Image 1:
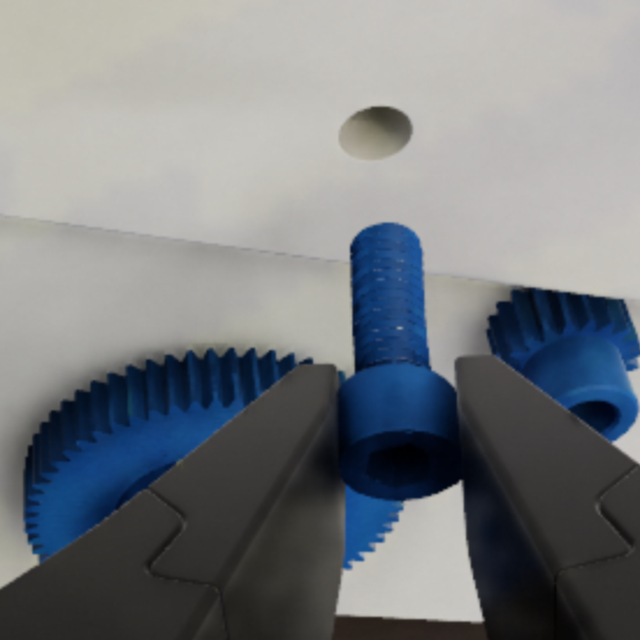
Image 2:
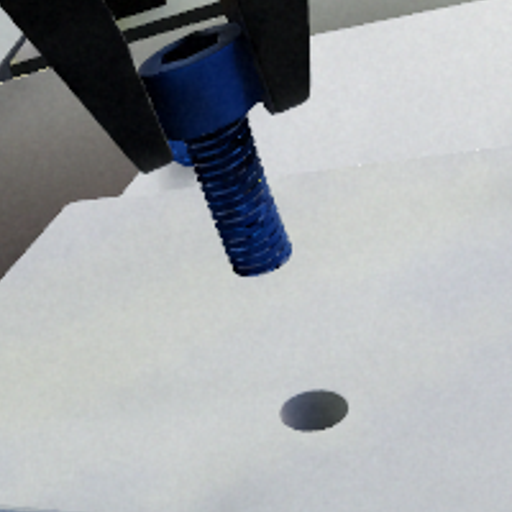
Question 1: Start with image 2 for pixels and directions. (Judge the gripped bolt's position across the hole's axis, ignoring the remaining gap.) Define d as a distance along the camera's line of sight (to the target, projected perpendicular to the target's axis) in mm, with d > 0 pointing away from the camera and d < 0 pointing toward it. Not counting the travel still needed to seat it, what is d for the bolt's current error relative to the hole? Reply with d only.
3.6
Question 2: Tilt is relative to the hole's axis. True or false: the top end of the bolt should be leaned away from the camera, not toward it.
True
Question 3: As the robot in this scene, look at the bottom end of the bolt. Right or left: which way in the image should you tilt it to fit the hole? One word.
left
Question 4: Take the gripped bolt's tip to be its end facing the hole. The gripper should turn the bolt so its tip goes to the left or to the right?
So the tip goes to the left.
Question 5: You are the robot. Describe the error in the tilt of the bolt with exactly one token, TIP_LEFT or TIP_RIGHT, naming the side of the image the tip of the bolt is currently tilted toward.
TIP_RIGHT
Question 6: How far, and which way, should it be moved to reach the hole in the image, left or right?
2.6 mm right
